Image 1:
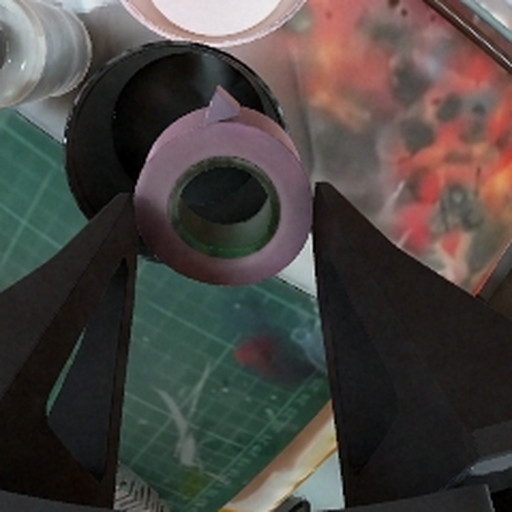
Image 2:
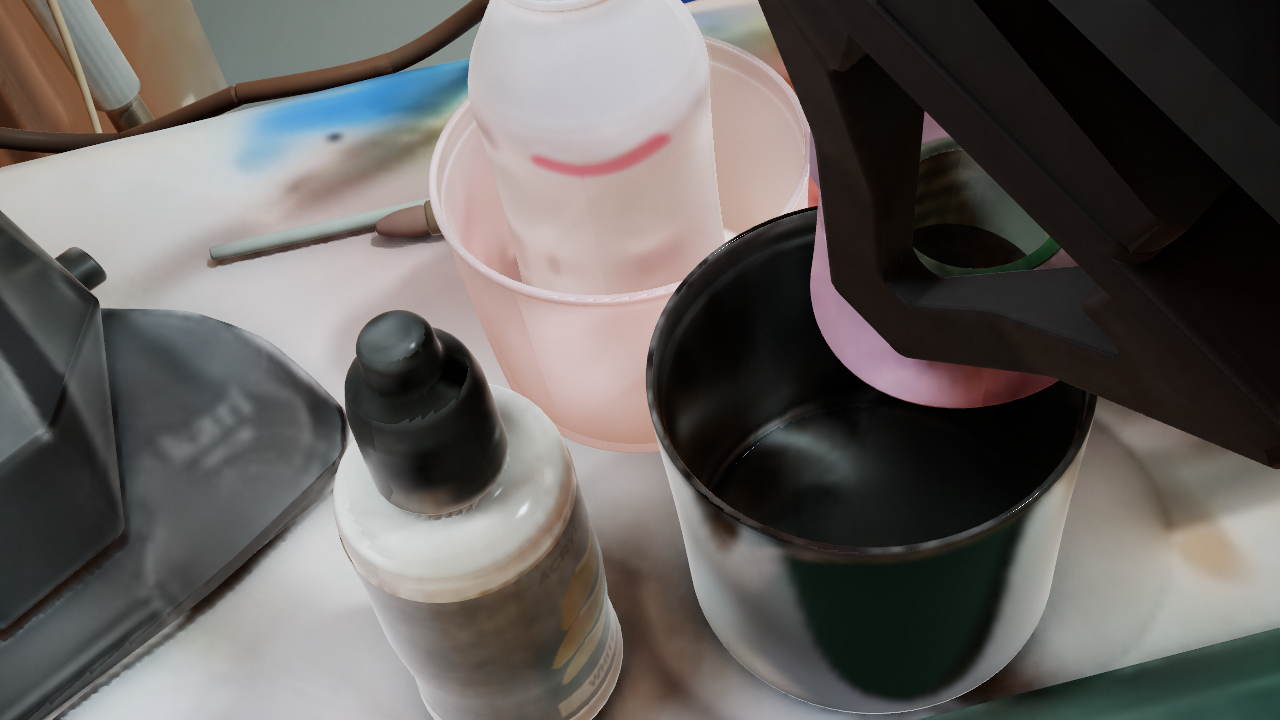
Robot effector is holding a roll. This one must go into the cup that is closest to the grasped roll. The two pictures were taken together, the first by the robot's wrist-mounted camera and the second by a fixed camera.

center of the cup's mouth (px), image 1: (174, 158)
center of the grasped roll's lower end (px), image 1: (223, 183)
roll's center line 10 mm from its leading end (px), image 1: (223, 196)
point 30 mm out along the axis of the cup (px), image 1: (161, 186)
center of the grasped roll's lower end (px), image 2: (956, 289)
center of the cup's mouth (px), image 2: (867, 360)
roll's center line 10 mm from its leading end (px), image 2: (963, 244)
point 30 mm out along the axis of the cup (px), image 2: (866, 218)
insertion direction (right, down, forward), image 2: [0.12, 0.62, 0.78]
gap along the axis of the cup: 7.5 mm
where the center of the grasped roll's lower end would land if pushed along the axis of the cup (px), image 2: (953, 322)
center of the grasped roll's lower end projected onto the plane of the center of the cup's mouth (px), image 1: (223, 176)
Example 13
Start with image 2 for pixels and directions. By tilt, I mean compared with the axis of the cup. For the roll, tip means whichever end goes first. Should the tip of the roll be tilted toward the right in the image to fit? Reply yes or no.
yes
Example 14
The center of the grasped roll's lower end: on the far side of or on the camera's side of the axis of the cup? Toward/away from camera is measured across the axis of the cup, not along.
far side
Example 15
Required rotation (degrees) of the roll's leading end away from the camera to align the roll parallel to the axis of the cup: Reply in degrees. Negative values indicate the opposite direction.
-3
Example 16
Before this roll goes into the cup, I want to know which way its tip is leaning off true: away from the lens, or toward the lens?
Away from the lens
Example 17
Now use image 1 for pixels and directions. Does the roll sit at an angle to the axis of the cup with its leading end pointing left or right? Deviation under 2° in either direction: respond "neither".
neither
